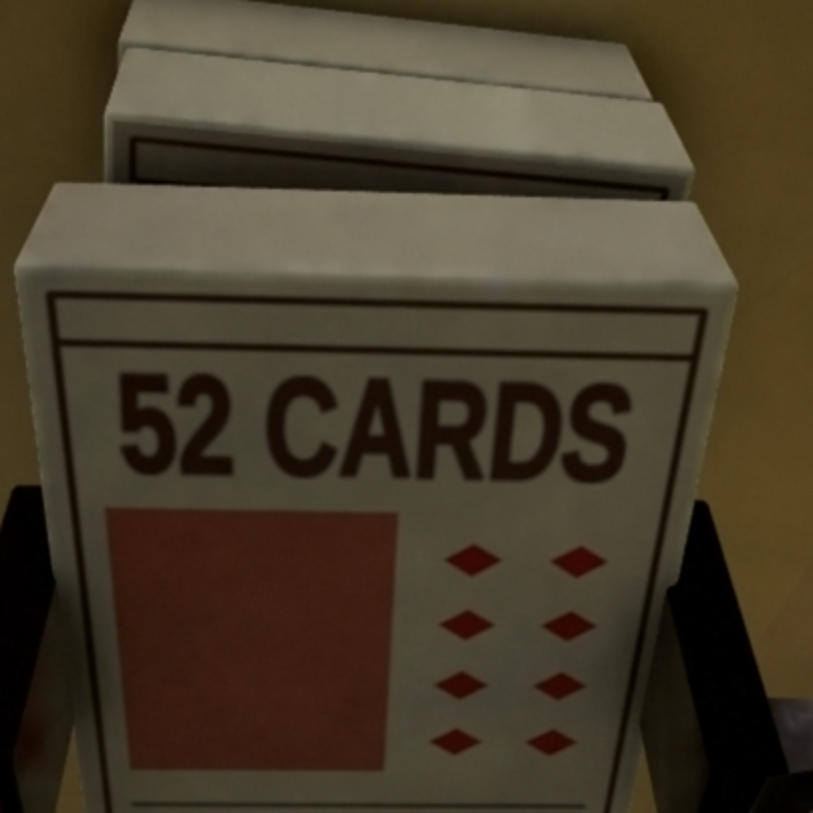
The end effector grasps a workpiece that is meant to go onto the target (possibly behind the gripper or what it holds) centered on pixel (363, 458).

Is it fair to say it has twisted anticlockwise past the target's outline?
Yes
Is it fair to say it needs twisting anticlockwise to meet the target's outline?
No
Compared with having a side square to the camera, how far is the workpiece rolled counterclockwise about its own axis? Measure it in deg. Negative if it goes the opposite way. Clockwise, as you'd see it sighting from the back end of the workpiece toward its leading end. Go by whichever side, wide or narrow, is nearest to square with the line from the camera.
-2
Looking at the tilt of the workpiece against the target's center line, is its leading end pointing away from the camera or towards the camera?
Away
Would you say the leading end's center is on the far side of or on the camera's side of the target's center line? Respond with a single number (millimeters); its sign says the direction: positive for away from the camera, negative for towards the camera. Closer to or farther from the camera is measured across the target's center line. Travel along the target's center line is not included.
0
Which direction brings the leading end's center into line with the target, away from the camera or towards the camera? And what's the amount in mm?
0 mm
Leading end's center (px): [366, 535]
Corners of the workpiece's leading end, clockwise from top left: [53, 179], [697, 199], [590, 789], [117, 786]
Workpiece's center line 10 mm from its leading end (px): [366, 592]
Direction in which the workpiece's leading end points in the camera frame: [-0.03, -0.52, 0.85]
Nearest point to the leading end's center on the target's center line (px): [365, 533]
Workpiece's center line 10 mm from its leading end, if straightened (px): [368, 596]
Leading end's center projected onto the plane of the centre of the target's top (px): [363, 459]
